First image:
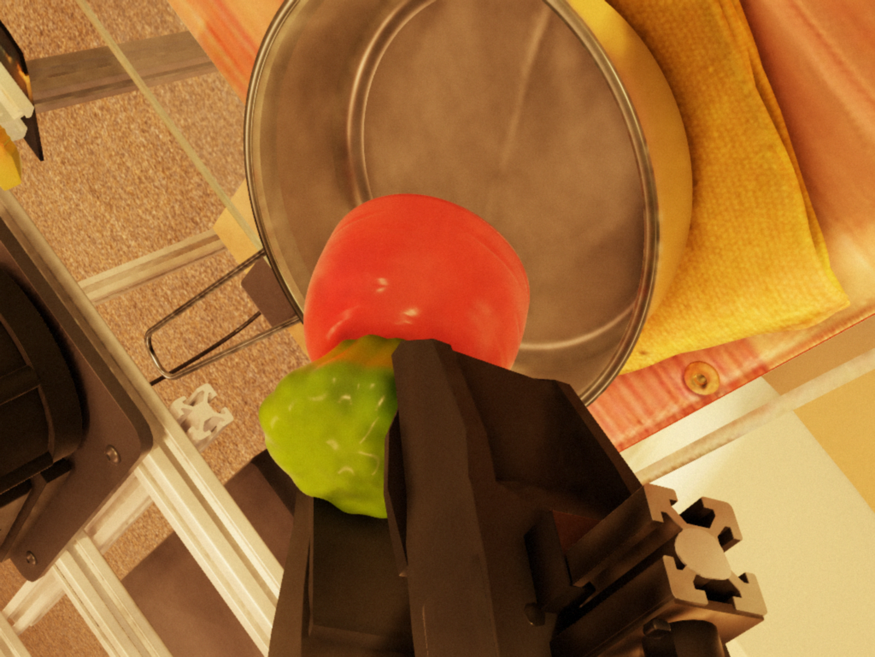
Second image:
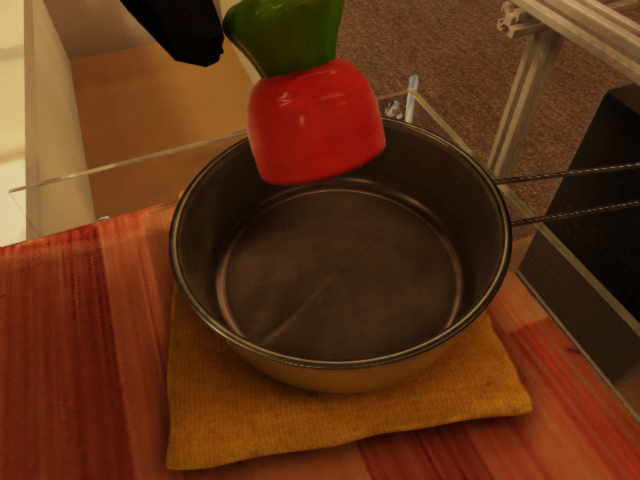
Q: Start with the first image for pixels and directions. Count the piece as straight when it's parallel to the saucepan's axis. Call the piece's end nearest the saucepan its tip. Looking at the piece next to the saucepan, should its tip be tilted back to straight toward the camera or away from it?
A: Its tip should be tilted back toward the camera.

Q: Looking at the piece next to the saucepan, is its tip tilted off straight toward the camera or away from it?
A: Its tip is tilted off away from the camera.

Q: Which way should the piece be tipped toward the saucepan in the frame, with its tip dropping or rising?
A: dropping

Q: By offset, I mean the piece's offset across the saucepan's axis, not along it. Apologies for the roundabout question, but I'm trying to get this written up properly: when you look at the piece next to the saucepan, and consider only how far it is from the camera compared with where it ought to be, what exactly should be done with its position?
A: Move it farther from the camera

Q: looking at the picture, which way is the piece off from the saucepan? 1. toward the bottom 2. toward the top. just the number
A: 1
